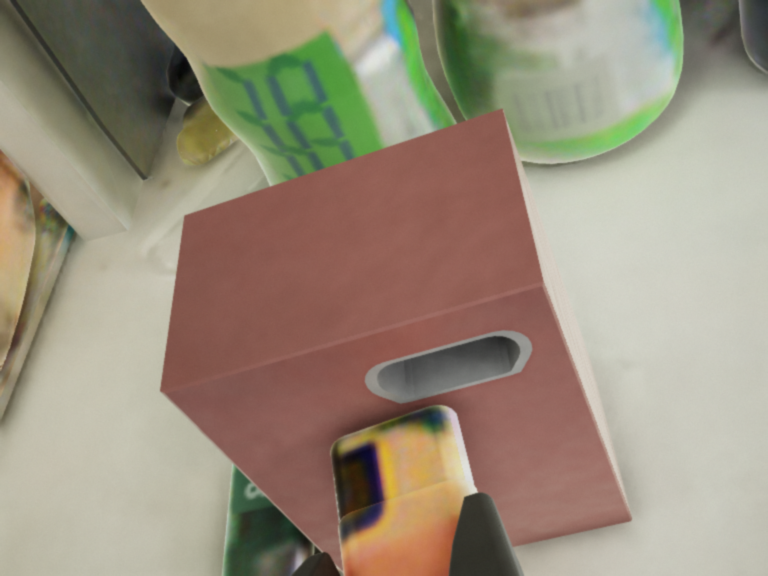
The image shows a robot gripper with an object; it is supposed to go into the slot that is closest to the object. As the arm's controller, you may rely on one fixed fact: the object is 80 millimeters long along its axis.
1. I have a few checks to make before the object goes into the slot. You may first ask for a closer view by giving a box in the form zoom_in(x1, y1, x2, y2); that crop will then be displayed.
zoom_in(230, 226, 580, 576)
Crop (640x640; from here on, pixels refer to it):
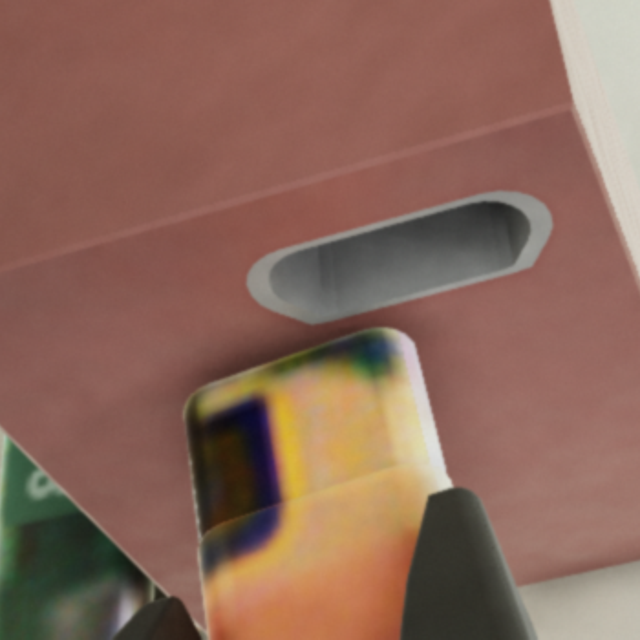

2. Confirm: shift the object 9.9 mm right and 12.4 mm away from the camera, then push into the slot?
Not yet. That move goes the wrong way. Swing the object's back end 5 degrees left, pivoting on its leading end. Shift the object 9.9 mm right and 12.4 mm toward the camera. Then guide it straight in.
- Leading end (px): (299, 378)
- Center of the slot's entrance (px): (400, 260)
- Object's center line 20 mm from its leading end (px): (337, 578)
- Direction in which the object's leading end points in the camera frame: [-0.15, -0.72, 0.68]
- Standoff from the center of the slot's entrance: 2.9 mm
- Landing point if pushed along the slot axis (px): (297, 351)
